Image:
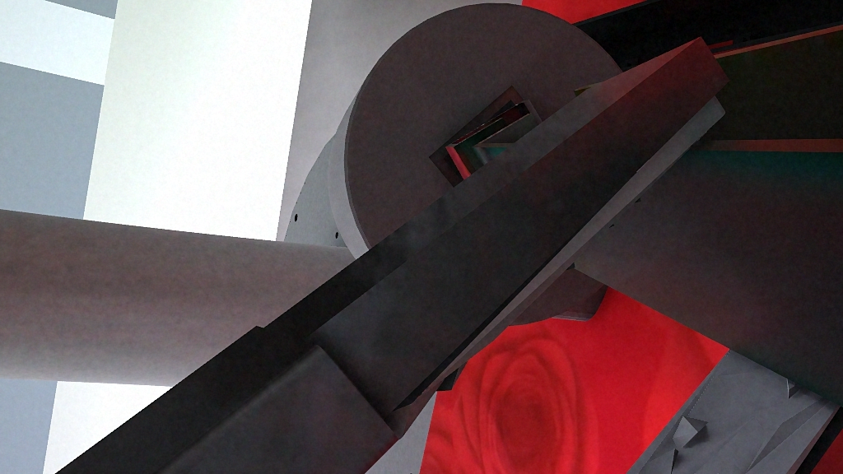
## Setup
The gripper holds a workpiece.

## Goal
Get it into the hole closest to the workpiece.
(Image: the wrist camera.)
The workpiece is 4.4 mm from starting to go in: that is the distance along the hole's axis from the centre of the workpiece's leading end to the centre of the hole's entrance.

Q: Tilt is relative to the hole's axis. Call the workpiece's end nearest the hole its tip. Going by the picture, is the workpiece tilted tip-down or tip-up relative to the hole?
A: tip-up

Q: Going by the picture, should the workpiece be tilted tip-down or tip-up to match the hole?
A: tip-down

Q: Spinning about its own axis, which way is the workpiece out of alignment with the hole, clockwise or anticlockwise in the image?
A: It's out clockwise.

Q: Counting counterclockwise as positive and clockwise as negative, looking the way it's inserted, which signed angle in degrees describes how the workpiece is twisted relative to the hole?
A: -9.5°

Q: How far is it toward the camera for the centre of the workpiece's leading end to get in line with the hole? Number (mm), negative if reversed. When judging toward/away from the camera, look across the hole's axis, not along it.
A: -1.6

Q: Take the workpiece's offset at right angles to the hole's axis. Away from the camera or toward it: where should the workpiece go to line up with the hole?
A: Away from it

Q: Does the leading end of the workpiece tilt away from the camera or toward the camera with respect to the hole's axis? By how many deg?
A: Away, 7.1 deg

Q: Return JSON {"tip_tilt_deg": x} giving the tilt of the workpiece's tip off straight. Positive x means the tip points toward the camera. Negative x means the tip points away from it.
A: {"tip_tilt_deg": -7.1}

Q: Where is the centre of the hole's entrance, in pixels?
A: [506, 164]

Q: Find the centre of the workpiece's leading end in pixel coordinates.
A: [506, 163]

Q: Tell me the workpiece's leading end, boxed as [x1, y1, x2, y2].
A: [445, 100, 565, 224]

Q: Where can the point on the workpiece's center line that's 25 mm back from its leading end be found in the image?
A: [532, 165]

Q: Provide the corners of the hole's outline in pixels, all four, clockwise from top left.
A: [443, 158], [510, 99], [567, 170], [501, 229]

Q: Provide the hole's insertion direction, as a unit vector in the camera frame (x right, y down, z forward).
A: [-0.21, 0.00, 0.98]

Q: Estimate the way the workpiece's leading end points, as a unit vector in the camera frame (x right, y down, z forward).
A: [-0.12, -0.13, 0.98]

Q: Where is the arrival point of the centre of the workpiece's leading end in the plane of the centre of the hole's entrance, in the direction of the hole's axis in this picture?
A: [500, 164]

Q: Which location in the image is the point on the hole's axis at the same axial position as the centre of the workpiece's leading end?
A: [511, 162]

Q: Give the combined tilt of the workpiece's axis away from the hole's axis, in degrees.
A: 8.9 deg
